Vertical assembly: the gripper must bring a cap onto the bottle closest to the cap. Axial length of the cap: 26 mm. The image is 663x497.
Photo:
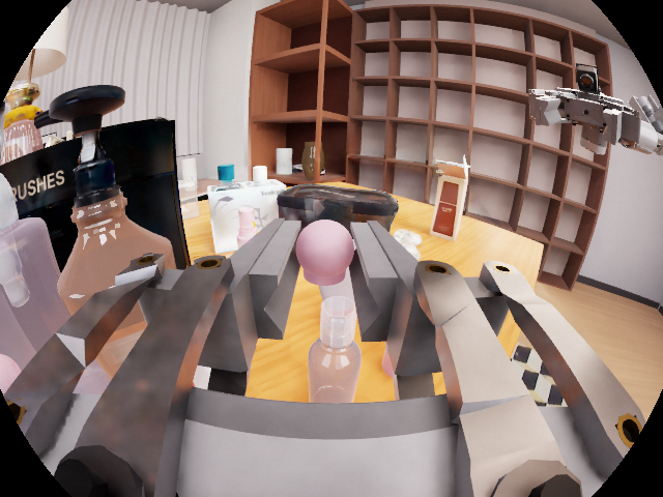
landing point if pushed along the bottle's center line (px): (323, 303)
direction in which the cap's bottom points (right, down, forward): [-0.03, 0.92, 0.40]
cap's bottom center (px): (324, 275)
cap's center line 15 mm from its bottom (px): (325, 244)

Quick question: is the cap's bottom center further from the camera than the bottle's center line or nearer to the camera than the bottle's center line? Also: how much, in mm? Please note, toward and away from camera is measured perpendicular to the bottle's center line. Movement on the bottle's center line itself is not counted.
1.6 mm further

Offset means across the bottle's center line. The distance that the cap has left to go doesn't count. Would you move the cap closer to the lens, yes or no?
Yes
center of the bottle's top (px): (339, 305)
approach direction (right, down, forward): [-0.04, 0.91, 0.42]
